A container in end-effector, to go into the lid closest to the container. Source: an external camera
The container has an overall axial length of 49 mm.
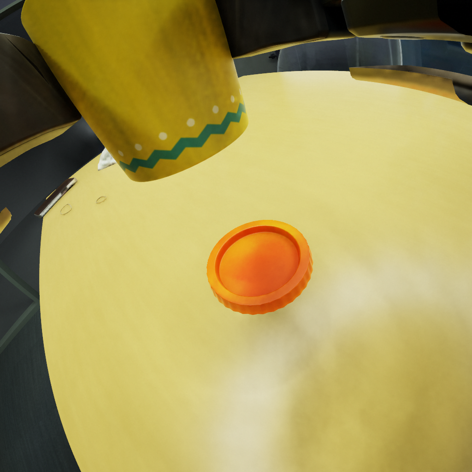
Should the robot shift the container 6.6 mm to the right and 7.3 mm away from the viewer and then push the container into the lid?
Yes. It's already straight, so go ahead.
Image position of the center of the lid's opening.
[256, 257]
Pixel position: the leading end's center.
[185, 142]
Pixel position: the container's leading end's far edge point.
[182, 127]
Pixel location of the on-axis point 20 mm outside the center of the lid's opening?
[244, 225]
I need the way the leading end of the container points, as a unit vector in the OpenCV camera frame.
[0.31, 0.66, 0.68]
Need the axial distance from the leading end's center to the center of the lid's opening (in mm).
61.5 mm
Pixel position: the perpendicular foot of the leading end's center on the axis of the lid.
[204, 126]
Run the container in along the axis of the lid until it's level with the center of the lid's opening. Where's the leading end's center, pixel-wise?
[247, 274]
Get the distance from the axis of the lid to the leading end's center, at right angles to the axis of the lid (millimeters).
9.8 mm
